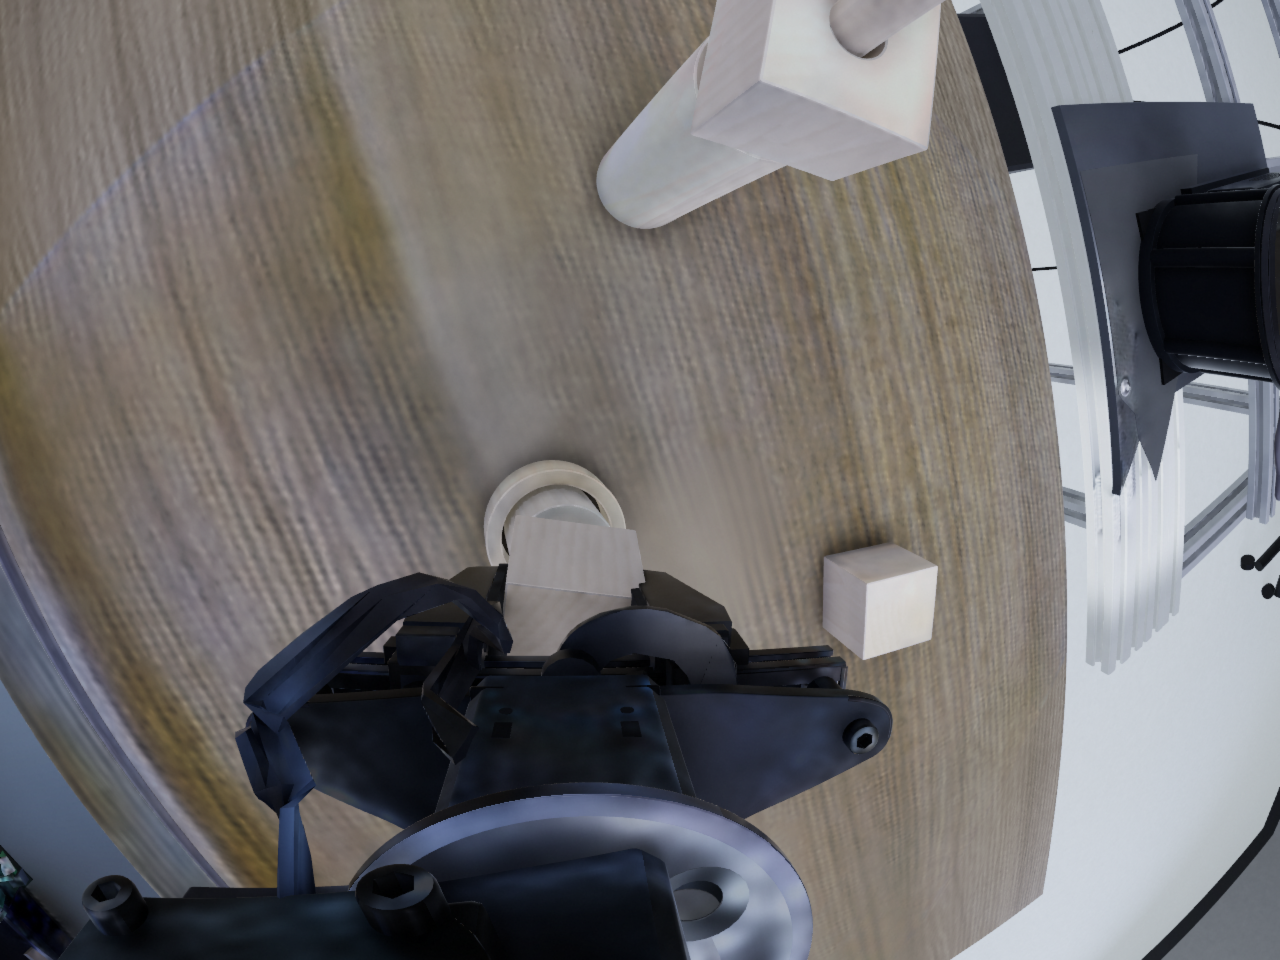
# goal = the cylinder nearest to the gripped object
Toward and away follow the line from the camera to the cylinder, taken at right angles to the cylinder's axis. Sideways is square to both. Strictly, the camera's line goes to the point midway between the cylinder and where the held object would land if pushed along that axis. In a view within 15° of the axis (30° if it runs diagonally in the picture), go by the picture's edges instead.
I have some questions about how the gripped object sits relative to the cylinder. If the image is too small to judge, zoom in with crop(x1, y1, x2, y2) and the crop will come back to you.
crop(460, 460, 690, 690)
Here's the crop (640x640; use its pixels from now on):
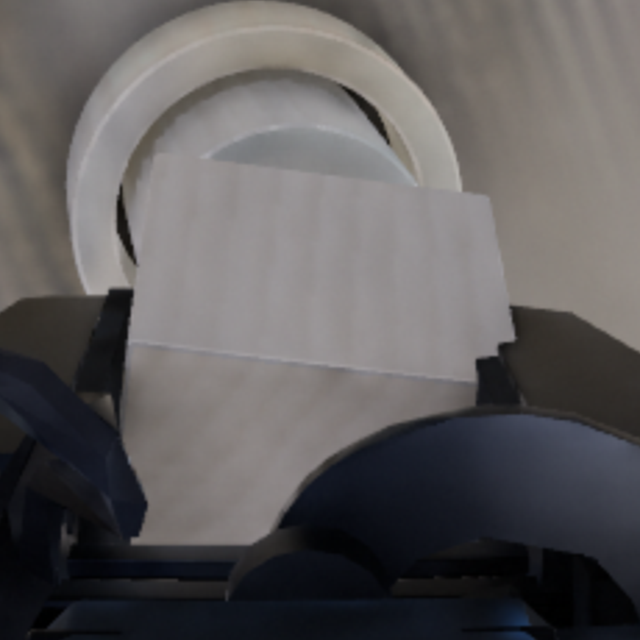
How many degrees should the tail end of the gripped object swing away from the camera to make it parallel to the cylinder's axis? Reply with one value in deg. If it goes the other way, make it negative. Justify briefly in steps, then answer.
Leading end at [299, 314]
20 mm back along its center line: [300, 447]
If it were straight, that would be at [338, 399]
The difference has a component of 31.3 px away from the camera
At about 11.21 px/mm, that's 31.3 / 11.21 = 2.8 mm
Its tail end leans asin(2.8 / 20) = 8° that way, so its leading end points toward the camera
Answer: -8
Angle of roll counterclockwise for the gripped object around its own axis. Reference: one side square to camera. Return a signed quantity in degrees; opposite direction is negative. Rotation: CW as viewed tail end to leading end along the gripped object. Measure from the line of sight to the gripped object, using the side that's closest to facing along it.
-8
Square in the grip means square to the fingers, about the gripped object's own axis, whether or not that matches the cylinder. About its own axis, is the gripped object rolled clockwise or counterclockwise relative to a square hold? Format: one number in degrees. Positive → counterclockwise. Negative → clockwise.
-9
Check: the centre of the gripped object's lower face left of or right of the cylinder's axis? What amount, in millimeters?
1.3 mm left
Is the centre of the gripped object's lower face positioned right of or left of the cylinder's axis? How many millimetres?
1.3 mm left
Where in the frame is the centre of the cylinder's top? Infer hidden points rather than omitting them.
[294, 269]
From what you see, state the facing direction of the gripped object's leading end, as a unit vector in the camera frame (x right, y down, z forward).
[-0.10, -0.42, 0.90]
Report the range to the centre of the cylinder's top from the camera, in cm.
18.0 cm
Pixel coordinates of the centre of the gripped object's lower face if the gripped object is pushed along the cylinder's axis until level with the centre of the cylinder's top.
[278, 268]
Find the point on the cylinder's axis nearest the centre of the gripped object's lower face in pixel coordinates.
[315, 315]
